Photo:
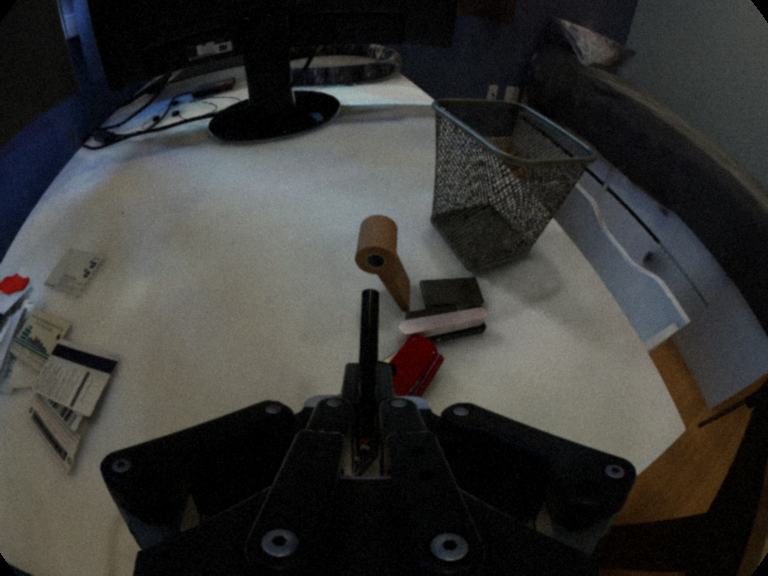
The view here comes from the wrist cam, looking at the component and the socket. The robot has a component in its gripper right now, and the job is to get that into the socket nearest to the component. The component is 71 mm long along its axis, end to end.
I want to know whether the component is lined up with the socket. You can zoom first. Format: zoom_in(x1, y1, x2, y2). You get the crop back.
zoom_in(300, 230, 460, 390)
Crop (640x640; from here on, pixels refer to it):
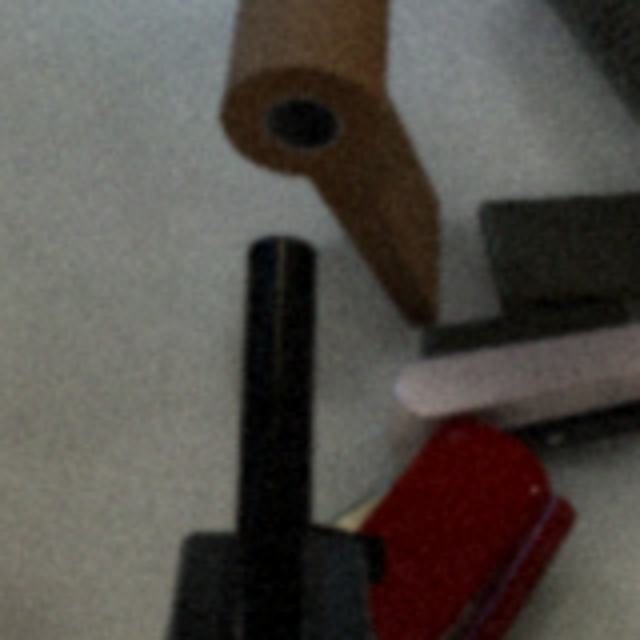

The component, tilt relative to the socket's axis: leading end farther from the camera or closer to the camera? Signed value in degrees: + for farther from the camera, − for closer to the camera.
-11

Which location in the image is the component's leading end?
x=282, y=249

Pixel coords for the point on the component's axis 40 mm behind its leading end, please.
x=272, y=564

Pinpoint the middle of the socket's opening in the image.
x=302, y=125

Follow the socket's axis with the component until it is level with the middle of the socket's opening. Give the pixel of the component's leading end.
x=298, y=93

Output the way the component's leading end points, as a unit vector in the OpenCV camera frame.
[0.01, -0.90, 0.44]

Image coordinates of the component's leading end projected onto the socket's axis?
x=286, y=280

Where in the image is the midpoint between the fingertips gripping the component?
x=270, y=617

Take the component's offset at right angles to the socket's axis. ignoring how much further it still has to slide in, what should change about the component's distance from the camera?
make it farther

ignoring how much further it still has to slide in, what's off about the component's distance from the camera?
it's too close

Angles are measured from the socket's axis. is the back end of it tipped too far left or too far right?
right

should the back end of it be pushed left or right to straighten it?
left
